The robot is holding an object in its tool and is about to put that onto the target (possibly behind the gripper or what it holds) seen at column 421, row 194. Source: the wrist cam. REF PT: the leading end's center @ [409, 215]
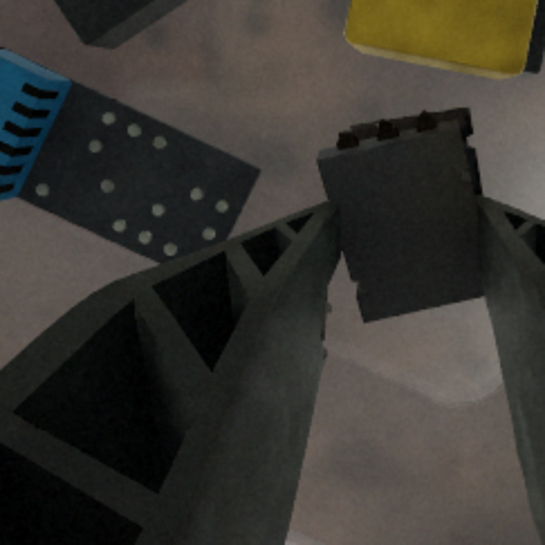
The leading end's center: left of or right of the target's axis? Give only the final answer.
Left
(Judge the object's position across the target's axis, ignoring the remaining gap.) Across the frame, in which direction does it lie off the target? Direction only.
left
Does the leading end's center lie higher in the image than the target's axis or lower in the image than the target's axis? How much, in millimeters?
1.5 mm lower
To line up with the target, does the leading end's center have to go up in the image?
Yes
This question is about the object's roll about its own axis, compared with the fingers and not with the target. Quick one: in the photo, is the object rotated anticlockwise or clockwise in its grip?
It's rotated anticlockwise in its grip.
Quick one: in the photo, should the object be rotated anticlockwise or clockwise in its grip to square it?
It should be rotated clockwise in its grip.
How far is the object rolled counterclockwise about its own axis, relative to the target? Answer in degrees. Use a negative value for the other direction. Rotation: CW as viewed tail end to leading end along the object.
4
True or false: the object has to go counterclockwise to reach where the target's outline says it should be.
False.
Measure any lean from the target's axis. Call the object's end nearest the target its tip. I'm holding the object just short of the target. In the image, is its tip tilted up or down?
Up
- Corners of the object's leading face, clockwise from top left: [320, 148], [457, 118], [493, 277], [365, 306]
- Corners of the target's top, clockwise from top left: [348, 124], [470, 105], [494, 262], [373, 282]
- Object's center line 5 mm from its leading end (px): [409, 230]
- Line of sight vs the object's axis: 24°
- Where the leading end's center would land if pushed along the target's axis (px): [410, 203]
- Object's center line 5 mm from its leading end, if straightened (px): [409, 221]
